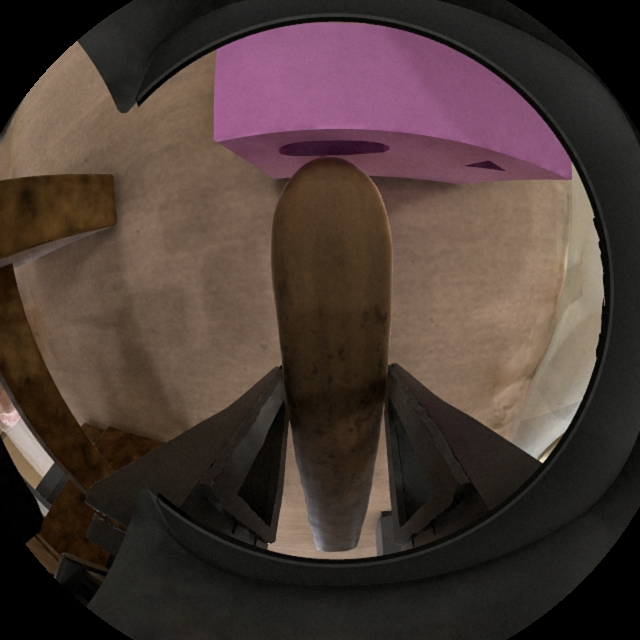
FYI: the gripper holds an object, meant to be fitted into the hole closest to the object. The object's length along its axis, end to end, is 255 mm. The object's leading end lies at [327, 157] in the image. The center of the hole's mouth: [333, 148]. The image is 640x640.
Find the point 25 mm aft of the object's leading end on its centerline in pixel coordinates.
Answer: [331, 236]
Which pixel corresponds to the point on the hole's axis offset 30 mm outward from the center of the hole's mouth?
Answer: [337, 244]
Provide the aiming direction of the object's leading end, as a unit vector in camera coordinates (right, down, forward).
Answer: [-0.04, -0.93, -0.36]
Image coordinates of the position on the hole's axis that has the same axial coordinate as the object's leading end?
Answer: [334, 156]
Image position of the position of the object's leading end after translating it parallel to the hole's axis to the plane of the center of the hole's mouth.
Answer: [327, 150]
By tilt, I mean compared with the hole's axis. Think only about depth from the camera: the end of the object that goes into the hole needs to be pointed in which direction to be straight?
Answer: Toward the camera
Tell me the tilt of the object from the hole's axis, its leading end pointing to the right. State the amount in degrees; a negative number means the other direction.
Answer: 0
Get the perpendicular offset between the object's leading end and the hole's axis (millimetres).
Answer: 2.7
